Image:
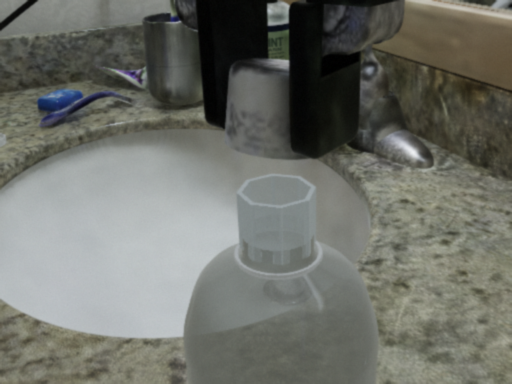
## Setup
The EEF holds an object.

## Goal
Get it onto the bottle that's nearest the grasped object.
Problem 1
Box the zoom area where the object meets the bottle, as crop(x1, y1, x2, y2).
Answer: crop(200, 40, 410, 250)
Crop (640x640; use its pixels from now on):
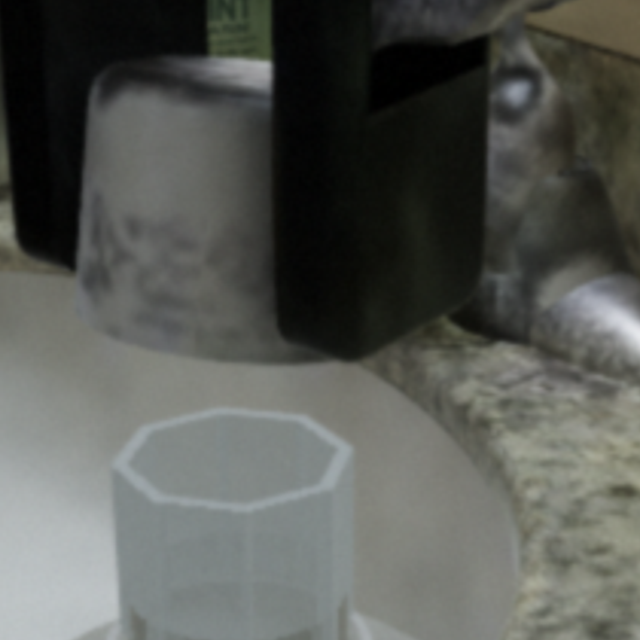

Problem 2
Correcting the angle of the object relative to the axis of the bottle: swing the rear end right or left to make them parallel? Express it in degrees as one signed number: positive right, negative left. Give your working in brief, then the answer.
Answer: Bottom at (228, 318)
20 mm back along its center line: (250, 101)
If it were straight, that would be at (221, 105)
The difference has a component of 28.9 px right
At about 11.38 px/mm, that's 28.9 / 11.38 = 2.5 mm
Its rear end leans asin(2.5 / 20) = 7° that way, so its bottom points left
Answer: -7

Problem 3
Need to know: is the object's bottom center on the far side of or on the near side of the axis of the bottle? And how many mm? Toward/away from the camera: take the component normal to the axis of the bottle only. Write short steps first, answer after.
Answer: Bottom at (228, 318), bottle at (233, 455)
Gap along the axis ≈ 13.9 mm
Pushed straight on, it lands at (232, 453)
Its miss has a component of 1.5 px to the far side
Scale that way ≈ 4.63 px/mm
Offset = 1.5 / 4.63 = 0.3 mm
Answer: Far side, 0.3 mm

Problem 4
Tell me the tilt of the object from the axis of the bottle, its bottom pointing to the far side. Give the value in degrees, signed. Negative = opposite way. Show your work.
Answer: If it were straight, the object would be seen about 68° from end-on
It's seen about 75° from end-on
Its rear end leans 75 - 68 = 7° to the far side, so its bottom points to the near side
Answer: -7
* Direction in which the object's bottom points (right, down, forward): [-0.09, 0.94, 0.34]
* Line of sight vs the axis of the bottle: 64°
